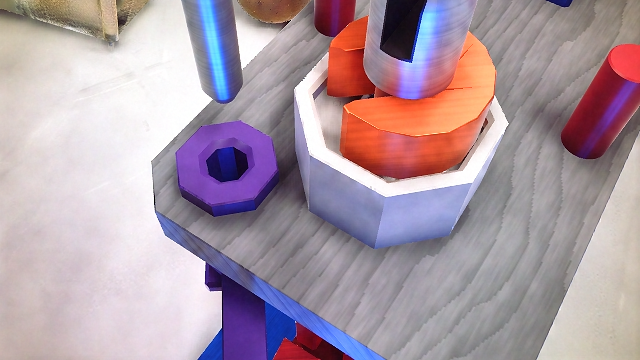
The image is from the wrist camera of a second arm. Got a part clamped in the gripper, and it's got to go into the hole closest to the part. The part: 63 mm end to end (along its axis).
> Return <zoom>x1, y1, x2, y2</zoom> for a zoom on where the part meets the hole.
<zoom>100, 0, 340, 240</zoom>
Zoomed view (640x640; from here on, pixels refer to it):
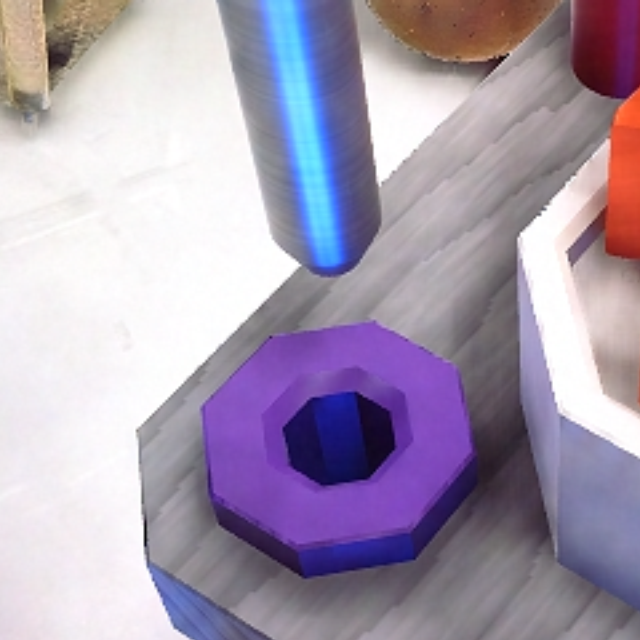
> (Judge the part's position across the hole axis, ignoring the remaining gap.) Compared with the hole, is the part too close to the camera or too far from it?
Too far
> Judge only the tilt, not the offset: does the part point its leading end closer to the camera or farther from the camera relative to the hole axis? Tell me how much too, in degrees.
farther, 1°
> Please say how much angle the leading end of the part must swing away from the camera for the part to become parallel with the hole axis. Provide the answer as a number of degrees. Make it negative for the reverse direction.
-1
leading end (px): (331, 254)
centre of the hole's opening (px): (337, 428)
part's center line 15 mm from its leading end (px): (300, 79)
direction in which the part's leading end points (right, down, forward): [-0.02, 0.52, 0.85]
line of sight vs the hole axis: 35°
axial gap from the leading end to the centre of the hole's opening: 12.5 mm
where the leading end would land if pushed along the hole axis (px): (352, 372)
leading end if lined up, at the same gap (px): (314, 313)
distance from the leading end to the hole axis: 4.8 mm
